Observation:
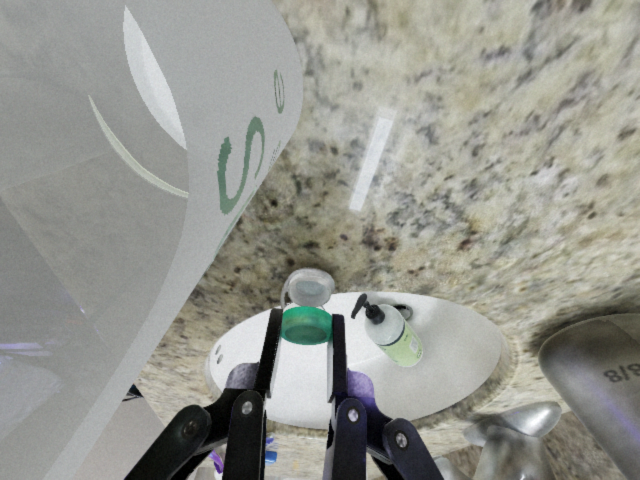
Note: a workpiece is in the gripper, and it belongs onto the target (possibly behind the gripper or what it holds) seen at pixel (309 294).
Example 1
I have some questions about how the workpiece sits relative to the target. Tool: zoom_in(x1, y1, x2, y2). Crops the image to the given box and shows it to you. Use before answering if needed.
zoom_in(250, 250, 350, 350)
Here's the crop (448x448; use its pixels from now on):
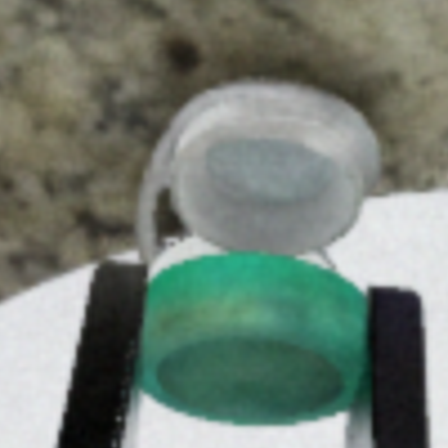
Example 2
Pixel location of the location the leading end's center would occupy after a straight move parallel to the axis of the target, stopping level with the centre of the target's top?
(262, 234)
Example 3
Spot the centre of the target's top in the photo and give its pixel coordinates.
(266, 200)
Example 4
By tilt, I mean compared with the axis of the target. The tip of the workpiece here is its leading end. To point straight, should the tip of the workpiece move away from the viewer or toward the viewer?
away
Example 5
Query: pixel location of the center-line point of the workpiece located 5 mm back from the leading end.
(252, 348)
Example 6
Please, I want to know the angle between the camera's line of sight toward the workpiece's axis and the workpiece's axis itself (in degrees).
63°
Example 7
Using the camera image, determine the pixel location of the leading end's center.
(255, 311)
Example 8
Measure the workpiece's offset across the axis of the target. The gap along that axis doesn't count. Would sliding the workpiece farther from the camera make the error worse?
Yes
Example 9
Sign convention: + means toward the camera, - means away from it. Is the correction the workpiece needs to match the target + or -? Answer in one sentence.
The correction is +.
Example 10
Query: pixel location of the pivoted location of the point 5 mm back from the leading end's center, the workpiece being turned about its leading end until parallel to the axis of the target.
(252, 346)
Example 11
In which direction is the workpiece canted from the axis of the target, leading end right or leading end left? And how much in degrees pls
left, 1°
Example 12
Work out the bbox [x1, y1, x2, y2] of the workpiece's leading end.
[139, 250, 372, 363]
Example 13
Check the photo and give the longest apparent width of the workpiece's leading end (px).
234 px
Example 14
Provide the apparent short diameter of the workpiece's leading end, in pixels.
112 px
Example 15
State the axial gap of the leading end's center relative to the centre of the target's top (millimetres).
12.4 mm
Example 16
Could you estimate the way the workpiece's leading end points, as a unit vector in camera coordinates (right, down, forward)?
[0.03, -0.68, 0.73]
